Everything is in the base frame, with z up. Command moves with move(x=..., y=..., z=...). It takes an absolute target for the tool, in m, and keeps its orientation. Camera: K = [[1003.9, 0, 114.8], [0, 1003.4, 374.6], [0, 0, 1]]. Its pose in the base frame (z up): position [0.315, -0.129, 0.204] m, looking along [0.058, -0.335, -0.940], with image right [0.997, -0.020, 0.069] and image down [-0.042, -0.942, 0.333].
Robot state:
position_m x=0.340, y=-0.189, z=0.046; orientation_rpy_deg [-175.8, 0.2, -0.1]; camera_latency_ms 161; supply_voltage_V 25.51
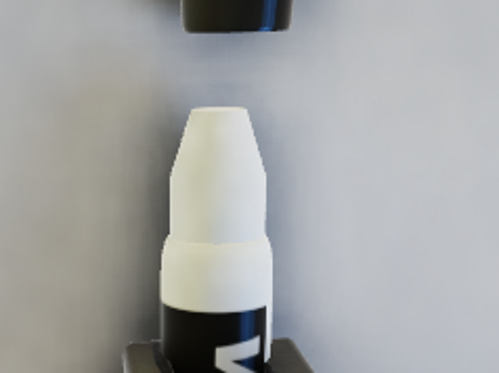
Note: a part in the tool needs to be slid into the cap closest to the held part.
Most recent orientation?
[-175.8, 0.2, -0.1]
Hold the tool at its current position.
move(x=0.340, y=-0.189, z=0.046)
